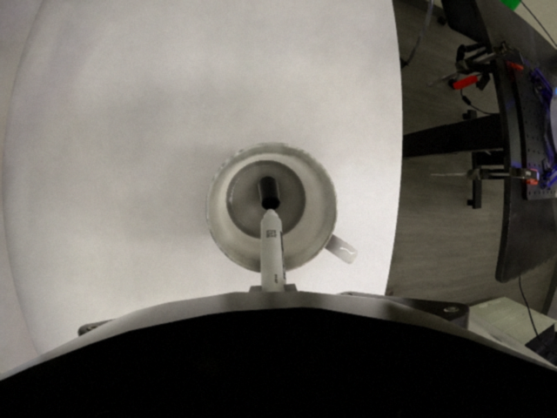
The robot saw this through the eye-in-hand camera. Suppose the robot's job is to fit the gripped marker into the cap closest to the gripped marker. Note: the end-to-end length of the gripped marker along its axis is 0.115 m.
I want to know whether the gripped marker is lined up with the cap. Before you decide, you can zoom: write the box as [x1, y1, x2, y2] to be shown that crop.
[230, 170, 330, 270]
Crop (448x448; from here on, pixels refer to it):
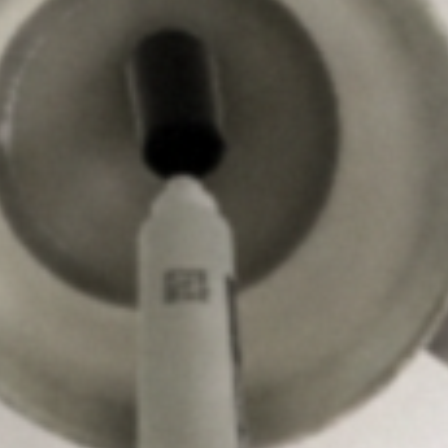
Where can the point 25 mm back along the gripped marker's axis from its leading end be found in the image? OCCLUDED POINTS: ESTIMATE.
(188, 258)
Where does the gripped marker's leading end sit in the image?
(185, 169)
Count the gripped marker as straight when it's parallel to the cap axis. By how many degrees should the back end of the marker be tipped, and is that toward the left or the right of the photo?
3°, toward the right.
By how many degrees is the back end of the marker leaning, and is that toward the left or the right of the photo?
3°, toward the left.
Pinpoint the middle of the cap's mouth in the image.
(183, 150)
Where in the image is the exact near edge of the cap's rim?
(180, 123)
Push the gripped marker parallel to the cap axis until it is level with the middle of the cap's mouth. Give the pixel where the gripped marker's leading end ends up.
(183, 149)
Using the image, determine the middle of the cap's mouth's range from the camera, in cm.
22.3 cm
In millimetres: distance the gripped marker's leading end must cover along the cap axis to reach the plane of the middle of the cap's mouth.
6.4 mm
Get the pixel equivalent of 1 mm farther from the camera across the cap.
4.0
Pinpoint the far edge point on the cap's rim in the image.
(186, 176)
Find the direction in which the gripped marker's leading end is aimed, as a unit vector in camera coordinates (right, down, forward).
[-0.05, -0.64, 0.77]
